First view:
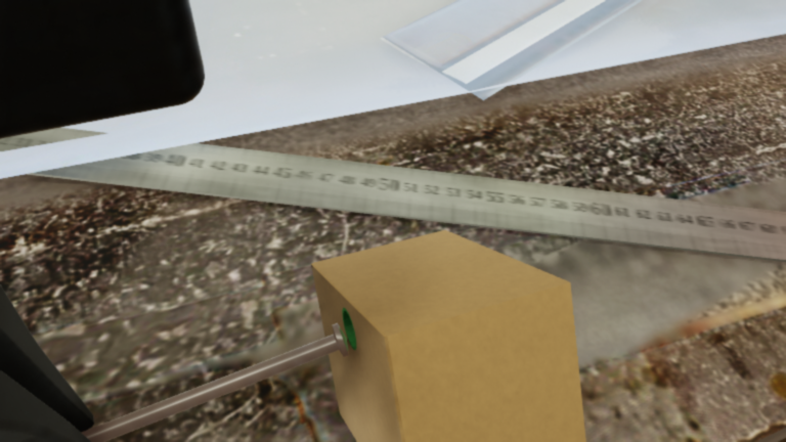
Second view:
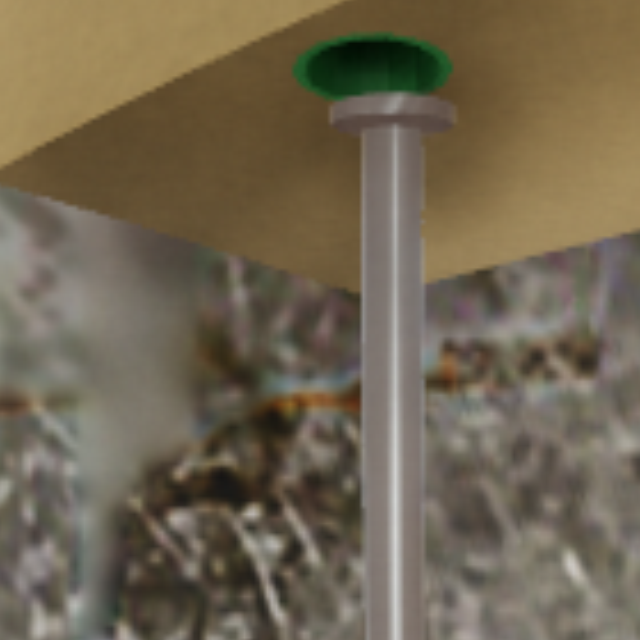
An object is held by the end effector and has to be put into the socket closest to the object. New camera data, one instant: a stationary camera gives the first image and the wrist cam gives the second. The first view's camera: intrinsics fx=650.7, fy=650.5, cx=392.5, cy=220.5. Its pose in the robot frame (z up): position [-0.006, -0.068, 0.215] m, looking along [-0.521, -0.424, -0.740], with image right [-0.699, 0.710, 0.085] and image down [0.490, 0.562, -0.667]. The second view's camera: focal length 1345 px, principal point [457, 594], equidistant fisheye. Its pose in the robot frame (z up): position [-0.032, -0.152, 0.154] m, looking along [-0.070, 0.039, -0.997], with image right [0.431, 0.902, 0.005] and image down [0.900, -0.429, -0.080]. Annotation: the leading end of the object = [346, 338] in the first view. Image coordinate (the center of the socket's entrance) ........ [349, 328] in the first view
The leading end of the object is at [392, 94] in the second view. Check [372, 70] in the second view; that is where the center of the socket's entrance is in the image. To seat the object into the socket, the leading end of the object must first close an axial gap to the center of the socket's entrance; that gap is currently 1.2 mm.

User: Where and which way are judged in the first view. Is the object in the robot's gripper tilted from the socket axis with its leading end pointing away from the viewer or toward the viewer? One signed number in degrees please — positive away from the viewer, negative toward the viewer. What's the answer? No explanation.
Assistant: -12
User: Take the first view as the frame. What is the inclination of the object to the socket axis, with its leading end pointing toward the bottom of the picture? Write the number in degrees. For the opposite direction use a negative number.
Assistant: -5
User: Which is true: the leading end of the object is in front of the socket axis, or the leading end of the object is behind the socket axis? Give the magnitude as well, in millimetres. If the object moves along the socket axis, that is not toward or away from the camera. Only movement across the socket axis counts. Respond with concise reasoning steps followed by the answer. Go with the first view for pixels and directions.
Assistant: The first view: leading end at [346, 338], socket at [349, 328]
The second view: leading end at [392, 94], socket at [372, 70]
Let g be the gap along the axis, d the offset away from the first view's camera, and s the offset downward in the first view
s ≈ 2.2 mm
In the first view it looks 1.4 mm out along the axis: 0.98 g + 0.2 d = 1.4
In the second view it looks 1.5 mm across the axis (right is positive): -0.46 d + 0.89 s = 1.5
Solving: g = 1.2 mm, d = 1.0 mm
Answer: 1.0 mm behind
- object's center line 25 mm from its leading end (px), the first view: [260, 371]
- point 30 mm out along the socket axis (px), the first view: [241, 359]
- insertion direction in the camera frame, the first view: [0.93, -0.22, 0.30]
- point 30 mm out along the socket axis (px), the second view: [377, 451]
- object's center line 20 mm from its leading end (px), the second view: [392, 348]
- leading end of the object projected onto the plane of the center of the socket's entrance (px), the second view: [392, 80]
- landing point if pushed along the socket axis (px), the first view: [350, 336]
